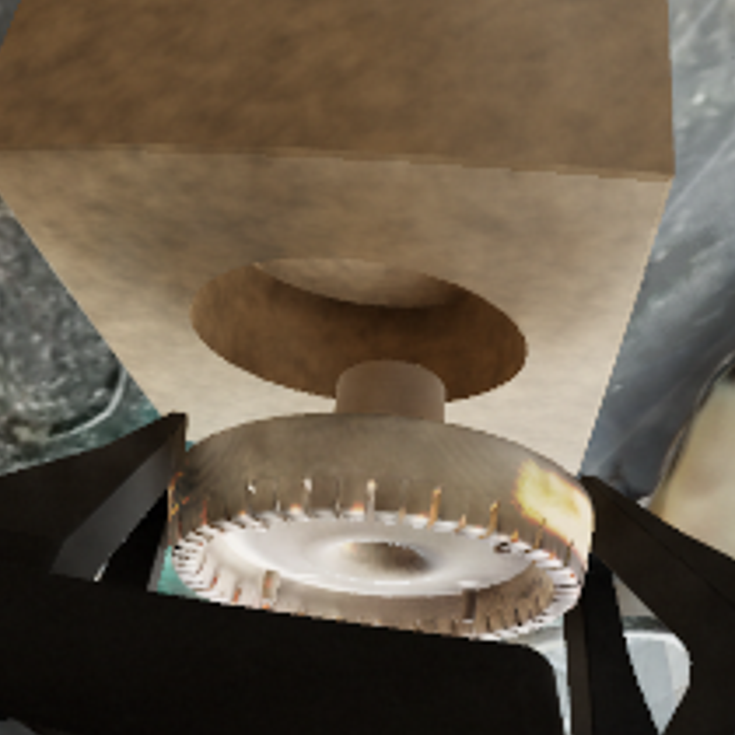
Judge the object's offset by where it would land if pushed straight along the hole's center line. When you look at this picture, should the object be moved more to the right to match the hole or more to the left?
left
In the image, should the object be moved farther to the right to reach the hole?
No
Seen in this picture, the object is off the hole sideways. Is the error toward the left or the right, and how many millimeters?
Toward the right, 7 mm
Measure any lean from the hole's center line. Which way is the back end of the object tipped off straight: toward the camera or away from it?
The back end is tipped toward the camera.
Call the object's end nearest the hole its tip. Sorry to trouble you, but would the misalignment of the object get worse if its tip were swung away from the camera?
Yes
